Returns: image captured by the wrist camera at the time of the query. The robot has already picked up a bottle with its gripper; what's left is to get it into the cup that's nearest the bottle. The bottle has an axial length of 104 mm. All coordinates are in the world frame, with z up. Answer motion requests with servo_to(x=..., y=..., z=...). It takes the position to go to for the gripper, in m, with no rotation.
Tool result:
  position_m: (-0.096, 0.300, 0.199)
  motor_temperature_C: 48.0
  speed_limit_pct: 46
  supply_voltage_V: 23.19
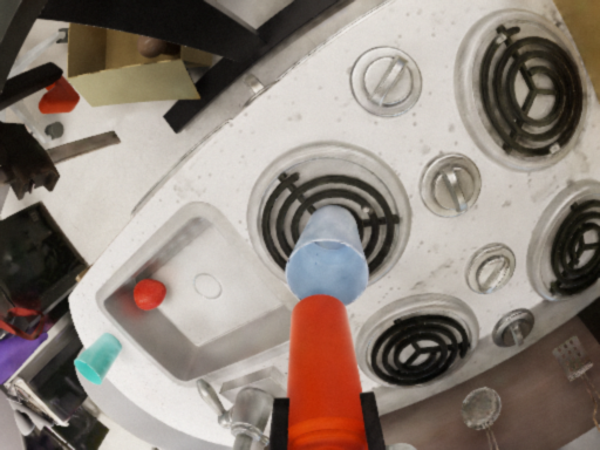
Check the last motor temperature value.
48.0 C
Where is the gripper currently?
(-0.096, 0.300, 0.199)
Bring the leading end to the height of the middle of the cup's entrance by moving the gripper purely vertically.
servo_to(x=-0.096, y=0.300, z=0.191)
